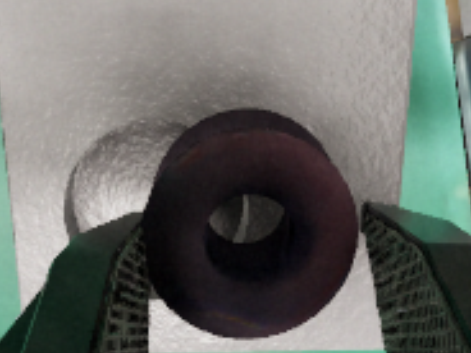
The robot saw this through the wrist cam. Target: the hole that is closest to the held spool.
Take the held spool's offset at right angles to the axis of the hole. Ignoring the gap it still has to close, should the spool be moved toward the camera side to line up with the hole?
No

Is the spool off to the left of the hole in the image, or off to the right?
It's off to the right.
